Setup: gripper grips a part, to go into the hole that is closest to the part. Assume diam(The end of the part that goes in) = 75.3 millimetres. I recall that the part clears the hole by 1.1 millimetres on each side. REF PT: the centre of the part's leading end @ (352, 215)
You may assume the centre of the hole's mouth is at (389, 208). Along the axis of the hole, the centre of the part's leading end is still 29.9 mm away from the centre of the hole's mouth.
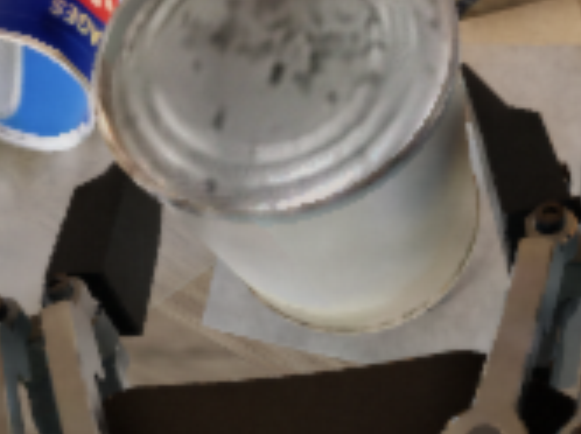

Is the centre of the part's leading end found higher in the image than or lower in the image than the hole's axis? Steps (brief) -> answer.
Leading end at (352, 215), hole at (389, 208)
Gap along the axis ≈ 29.9 mm
Pushed straight in, it lands at (387, 232)
Its miss has a component of 22.3 px down in the image
Scale that way ≈ 2.98 px/mm
Offset = 22.3 / 2.98 = 7.5 mm
Answer: Lower

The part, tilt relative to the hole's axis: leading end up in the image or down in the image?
Down

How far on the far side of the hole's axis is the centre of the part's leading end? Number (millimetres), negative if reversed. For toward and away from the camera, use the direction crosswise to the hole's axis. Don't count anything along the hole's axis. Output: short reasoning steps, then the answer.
Leading end at (352, 215), hole at (389, 208)
Gap along the axis ≈ 29.9 mm
Pushed straight in, it lands at (387, 232)
Its miss has a component of 9.7 px toward the camera
Scale that way ≈ 2.77 px/mm
Offset = 9.7 / 2.77 = 3.5 mm
Answer: -3.5

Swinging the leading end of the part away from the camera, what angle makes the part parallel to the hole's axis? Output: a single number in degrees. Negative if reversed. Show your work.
Leading end at (352, 215)
50 mm back along its center line: (319, 144)
If it were straight, that would be at (273, 174)
The difference has a component of 20.9 px toward the camera
At about 3.55 px/mm, that's 20.9 / 3.55 = 5.9 mm
Its tail end leans asin(5.9 / 50) = 7° that way, so its leading end points away from the camera
Answer: -7

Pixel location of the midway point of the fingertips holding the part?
(310, 91)

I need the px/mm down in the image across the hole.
3.0
